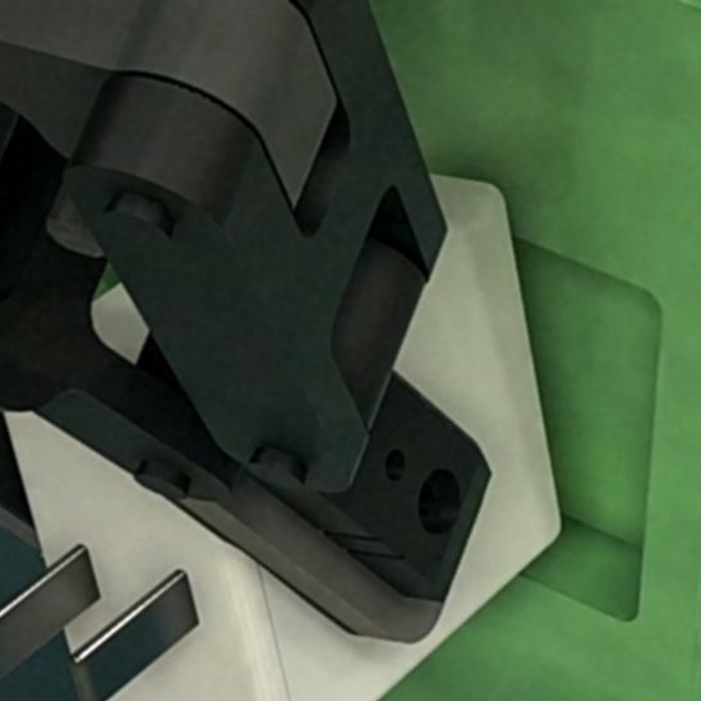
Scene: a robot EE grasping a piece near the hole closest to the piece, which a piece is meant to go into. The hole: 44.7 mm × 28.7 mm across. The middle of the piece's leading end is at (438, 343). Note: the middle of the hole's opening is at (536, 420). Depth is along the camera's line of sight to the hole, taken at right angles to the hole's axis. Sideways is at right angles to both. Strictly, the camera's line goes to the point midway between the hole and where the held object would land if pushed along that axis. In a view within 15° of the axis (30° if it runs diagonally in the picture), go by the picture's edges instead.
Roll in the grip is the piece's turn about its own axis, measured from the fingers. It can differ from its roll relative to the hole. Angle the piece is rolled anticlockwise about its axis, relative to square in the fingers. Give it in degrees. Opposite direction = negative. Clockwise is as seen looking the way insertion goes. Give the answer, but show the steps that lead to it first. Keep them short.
Across its leading end, its midline runs from (403, 162) to (470, 513)
Square in the fingers, that would run from (388, 161) to (484, 515)
So it's rolled about 5° clockwise
=> -5

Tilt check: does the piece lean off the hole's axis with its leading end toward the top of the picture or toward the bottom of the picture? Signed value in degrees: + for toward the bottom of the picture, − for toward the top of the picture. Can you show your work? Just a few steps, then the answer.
Leading end at (438, 343)
50 mm back along its center line: (139, 582)
If it were straight, that would be at (144, 587)
The difference has a component of 6.7 px toward the top of the picture
At about 10.38 px/mm, that's 6.7 / 10.38 = 0.6 mm
Its back end leans asin(0.6 / 50) = 1° that way, so its leading end points toward the bottom of the picture
=> +1

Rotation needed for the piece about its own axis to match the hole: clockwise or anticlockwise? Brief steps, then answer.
Across its leading end, its midline runs from (403, 162) to (470, 513)
Matched to the hole, that would run from (443, 174) to (433, 500)
So it's rolled about 14° anticlockwise
=> Clockwise

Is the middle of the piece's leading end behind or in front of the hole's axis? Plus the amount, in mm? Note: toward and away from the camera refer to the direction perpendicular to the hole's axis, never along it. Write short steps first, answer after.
Leading end at (438, 343), hole at (536, 420)
Gap along the axis ≈ 2.6 mm
Pushed straight in, it lands at (451, 332)
Its miss has a component of 7.4 px away from the viewer
Scale that way ≈ 6.3 px/mm
Offset = 7.4 / 6.3 = 1.2 mm
=> Behind, 1.2 mm

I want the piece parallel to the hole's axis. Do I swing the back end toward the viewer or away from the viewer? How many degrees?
0 degrees

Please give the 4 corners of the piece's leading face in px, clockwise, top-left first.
(302, 146), (508, 179), (570, 535), (375, 491)

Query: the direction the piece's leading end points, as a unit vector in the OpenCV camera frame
[0.54, -0.52, 0.66]

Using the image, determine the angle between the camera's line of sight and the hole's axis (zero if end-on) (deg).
47 degrees

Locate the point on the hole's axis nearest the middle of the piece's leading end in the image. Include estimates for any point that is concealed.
(523, 432)
